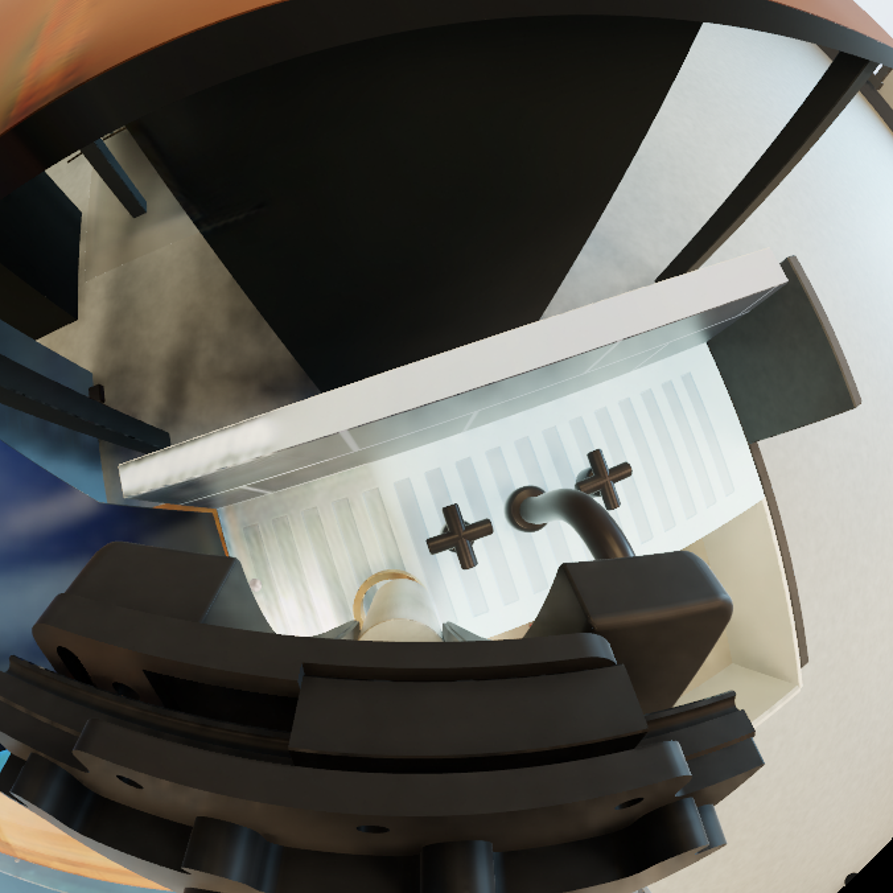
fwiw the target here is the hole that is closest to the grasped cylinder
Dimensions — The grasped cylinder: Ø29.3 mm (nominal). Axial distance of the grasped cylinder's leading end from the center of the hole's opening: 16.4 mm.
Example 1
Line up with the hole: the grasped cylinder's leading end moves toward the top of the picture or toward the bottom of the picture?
Down
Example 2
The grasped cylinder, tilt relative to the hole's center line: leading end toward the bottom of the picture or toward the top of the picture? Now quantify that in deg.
1 degree up
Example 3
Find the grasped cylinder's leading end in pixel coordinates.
(402, 607)
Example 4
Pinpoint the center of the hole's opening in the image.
(392, 609)
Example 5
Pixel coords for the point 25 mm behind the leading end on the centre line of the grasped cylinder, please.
(401, 619)
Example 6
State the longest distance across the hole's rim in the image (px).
63
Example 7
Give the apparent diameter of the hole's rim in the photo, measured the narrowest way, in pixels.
59
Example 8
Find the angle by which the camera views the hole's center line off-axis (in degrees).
11
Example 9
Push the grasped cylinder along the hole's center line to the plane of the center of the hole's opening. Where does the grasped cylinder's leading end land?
(402, 601)
